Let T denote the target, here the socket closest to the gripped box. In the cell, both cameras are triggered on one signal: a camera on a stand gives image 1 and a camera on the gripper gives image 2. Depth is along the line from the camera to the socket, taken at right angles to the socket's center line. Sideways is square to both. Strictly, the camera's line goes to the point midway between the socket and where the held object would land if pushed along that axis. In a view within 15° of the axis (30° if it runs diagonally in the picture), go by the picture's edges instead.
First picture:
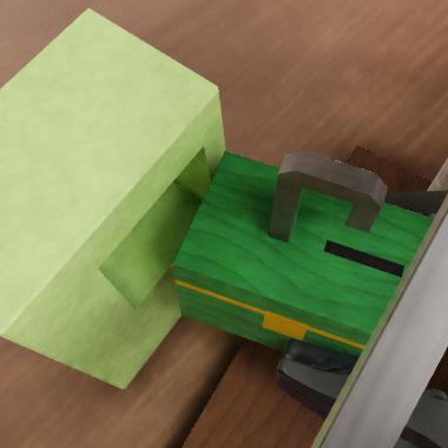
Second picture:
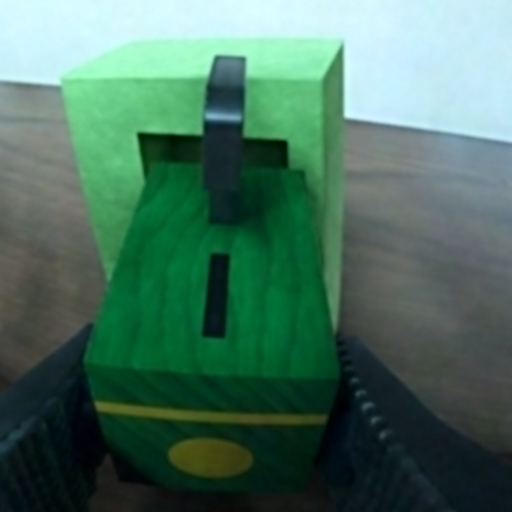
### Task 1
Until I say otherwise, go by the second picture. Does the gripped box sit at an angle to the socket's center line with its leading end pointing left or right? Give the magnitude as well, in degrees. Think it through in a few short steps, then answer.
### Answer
Leading end at x=225, y=231
50 mm back along its center line: x=211, y=421
If it were straight, that would be at x=122, y=404
The difference has a component of 82.5 px right
At about 6.57 px/mm, that's 82.5 / 6.57 = 12.6 mm
Its tail end leans asin(12.6 / 50) = 15° that way, so its leading end points left
Final answer: left, 15°
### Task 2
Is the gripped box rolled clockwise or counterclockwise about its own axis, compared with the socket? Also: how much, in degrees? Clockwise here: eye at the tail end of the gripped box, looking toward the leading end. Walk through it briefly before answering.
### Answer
Across its leading end, its midline runs from x=155, y=227 to x=296, y=235
Matched to the socket, that would run from x=156, y=234 to x=296, y=227
So it's rolled about 7° clockwise
Final answer: clockwise, 7°
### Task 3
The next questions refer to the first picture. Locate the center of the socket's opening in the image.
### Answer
x=166, y=234
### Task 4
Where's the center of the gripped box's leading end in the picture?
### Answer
x=201, y=236
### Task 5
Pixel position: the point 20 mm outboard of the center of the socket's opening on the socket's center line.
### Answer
x=230, y=278
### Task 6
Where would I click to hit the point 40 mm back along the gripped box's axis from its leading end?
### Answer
x=352, y=287
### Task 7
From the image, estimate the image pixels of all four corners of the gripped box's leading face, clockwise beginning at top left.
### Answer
x=225, y=149, x=223, y=215, x=180, y=315, x=171, y=264
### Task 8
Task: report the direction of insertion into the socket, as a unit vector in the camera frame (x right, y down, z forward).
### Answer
[-0.82, -0.53, 0.22]
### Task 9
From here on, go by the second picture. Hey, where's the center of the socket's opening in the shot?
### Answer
x=215, y=209
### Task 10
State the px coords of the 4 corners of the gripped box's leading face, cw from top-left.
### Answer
x=152, y=160, x=304, y=169, x=288, y=290, x=158, y=283
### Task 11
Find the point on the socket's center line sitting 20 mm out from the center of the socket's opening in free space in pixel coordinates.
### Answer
x=183, y=258
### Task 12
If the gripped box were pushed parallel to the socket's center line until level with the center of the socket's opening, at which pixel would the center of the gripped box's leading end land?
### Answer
x=235, y=215
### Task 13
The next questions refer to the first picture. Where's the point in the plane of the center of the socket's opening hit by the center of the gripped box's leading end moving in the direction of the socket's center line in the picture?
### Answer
x=179, y=220
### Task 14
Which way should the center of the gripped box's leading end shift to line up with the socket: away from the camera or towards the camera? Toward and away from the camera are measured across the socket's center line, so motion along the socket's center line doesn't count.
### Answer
towards
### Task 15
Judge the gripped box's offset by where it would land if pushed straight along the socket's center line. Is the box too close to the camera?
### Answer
No.
